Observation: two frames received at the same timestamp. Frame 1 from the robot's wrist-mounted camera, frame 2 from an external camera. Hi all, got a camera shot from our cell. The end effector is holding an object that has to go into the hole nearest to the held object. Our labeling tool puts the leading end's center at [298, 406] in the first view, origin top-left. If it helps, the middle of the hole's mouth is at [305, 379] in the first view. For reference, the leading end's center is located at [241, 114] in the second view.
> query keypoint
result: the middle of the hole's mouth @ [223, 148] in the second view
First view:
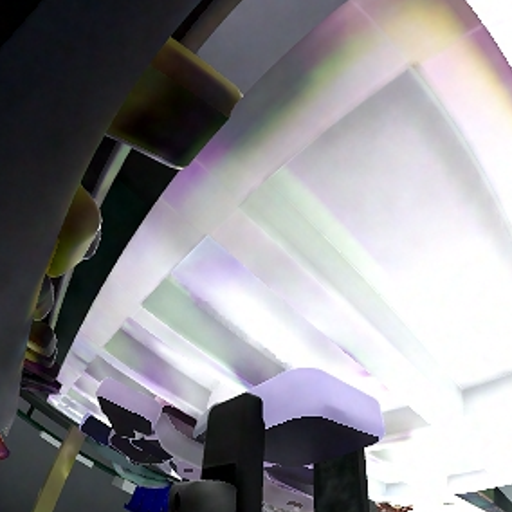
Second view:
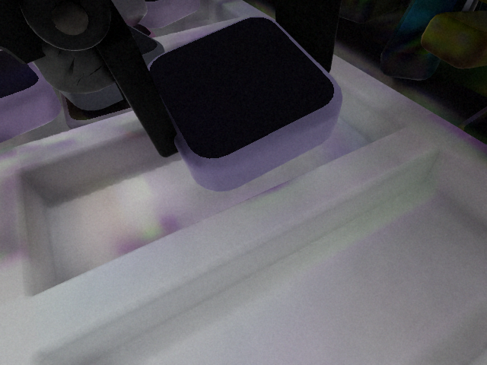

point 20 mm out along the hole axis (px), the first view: [294, 423]
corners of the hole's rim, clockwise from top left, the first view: [206, 233], [434, 428], [352, 442], [141, 301]
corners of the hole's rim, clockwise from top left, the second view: [17, 172], [322, 71], [408, 126], [27, 298]
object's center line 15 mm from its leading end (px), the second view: [236, 79]
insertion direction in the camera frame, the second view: [0.03, 0.68, 0.73]
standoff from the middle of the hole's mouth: 1.64 cm
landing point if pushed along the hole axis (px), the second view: [243, 152]
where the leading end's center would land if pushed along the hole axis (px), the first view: [307, 369]

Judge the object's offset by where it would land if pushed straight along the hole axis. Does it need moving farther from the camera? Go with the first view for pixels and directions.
Yes.

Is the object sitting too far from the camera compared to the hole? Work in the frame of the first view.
No

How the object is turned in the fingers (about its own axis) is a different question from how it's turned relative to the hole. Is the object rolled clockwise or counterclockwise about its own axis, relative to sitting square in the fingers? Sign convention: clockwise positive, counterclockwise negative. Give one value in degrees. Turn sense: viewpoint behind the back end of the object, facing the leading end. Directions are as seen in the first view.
1

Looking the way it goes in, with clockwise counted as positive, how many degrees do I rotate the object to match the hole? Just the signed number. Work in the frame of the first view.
-2

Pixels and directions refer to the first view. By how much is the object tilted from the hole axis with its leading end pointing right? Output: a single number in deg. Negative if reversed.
-16
